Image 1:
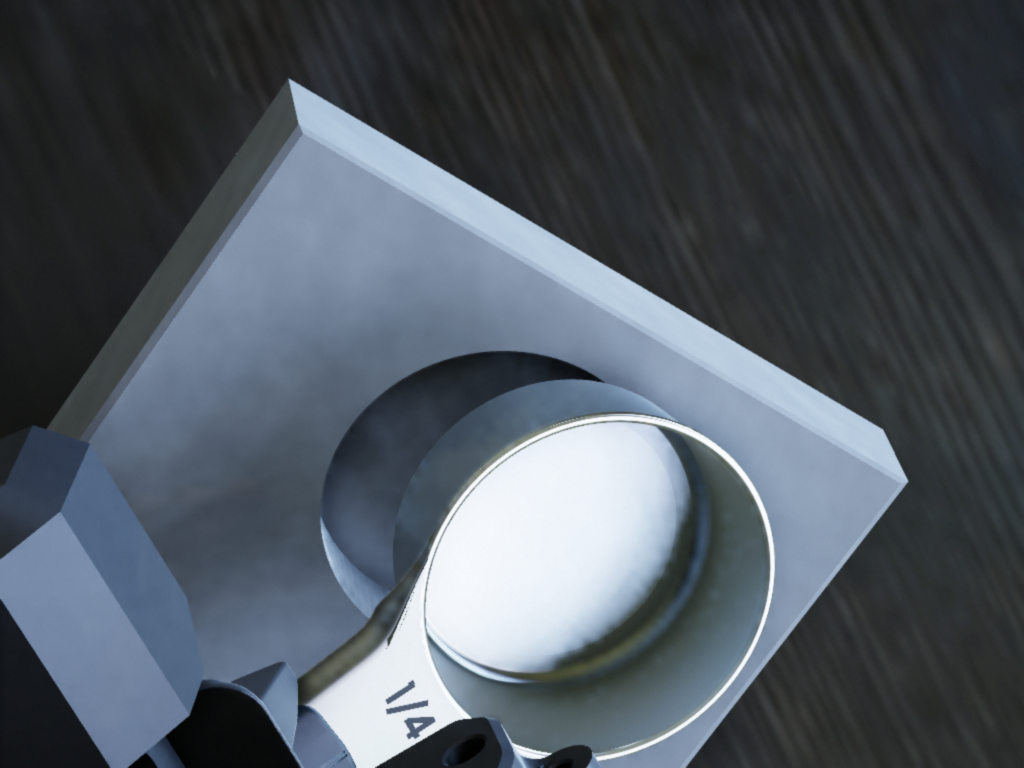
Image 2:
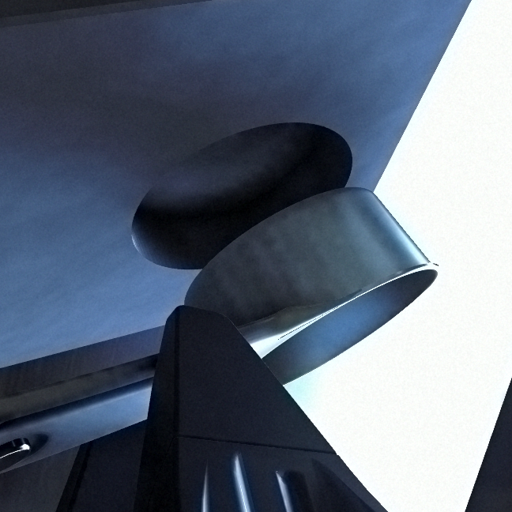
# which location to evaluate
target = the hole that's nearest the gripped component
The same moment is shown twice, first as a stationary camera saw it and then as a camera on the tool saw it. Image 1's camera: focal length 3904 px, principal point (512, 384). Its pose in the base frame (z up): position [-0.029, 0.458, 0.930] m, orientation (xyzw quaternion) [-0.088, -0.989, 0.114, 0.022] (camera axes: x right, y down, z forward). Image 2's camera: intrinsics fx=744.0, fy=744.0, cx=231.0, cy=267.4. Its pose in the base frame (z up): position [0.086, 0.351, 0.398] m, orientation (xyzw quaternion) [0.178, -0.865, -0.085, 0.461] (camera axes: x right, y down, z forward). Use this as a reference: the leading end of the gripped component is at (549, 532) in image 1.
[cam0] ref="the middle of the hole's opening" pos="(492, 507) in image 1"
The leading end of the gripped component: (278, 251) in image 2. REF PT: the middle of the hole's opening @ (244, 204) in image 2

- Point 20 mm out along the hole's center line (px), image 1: (508, 564)
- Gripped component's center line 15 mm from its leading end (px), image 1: (578, 566)
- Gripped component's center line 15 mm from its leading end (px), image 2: (309, 302)
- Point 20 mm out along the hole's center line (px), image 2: (274, 271)
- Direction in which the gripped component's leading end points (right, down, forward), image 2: [-0.48, -0.82, 0.31]
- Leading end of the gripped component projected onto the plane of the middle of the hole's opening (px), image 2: (260, 213)
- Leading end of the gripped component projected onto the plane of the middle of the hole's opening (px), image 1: (539, 498)
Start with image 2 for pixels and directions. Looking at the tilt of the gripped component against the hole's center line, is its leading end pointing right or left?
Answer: Left
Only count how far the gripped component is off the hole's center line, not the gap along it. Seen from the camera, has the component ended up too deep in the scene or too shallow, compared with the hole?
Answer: Too deep
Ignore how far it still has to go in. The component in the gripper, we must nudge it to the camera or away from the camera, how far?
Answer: To the camera, 7.5 mm.
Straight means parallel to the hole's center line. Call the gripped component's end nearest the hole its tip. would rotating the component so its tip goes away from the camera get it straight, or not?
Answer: yes
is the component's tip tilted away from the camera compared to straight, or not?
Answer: no
